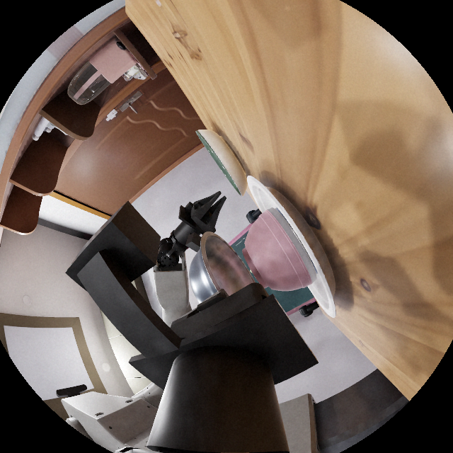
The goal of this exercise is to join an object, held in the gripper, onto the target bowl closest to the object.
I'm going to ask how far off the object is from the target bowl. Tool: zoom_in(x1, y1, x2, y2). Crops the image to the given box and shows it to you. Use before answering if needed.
zoom_in(150, 220, 290, 360)
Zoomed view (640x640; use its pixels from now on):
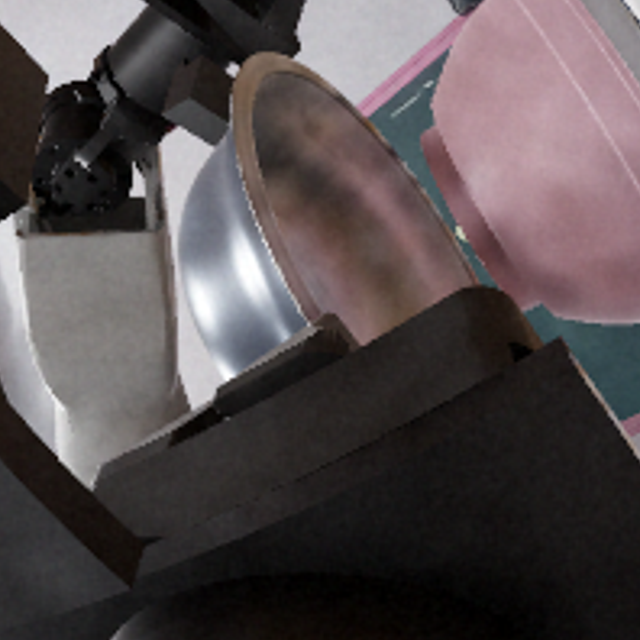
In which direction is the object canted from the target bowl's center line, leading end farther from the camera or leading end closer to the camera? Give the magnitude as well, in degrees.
closer, 5°
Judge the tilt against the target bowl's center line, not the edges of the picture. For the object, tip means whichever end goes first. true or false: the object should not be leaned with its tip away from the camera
false
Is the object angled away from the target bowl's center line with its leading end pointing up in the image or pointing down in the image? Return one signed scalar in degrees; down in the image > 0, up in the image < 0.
-1
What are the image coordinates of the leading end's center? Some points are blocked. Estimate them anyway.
[399, 253]
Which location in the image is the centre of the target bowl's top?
[474, 222]
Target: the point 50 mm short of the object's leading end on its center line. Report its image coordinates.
[277, 323]
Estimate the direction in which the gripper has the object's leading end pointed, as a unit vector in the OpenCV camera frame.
[0.80, -0.56, -0.21]
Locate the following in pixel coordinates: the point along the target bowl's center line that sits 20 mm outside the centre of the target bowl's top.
[421, 253]
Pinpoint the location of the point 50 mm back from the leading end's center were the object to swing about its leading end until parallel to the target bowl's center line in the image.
[271, 322]
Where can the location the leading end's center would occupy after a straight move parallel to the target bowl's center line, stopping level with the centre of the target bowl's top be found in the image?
[466, 214]
